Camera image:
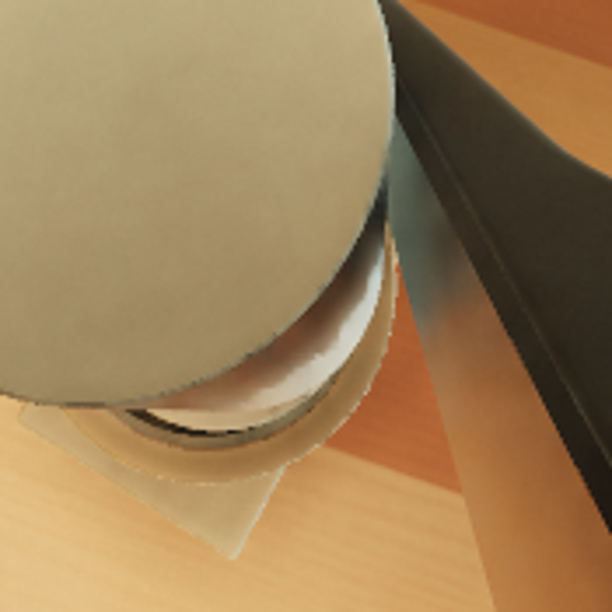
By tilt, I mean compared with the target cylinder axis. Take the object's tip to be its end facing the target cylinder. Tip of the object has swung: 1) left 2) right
2
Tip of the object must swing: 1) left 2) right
1
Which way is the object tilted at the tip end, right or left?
Right
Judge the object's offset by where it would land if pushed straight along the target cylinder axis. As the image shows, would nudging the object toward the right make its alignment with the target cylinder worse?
Yes
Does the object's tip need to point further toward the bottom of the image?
No
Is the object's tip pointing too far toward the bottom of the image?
Yes
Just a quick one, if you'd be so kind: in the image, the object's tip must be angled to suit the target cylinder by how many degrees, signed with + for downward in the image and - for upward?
-3°
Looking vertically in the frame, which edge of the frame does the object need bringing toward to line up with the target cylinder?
The bottom edge
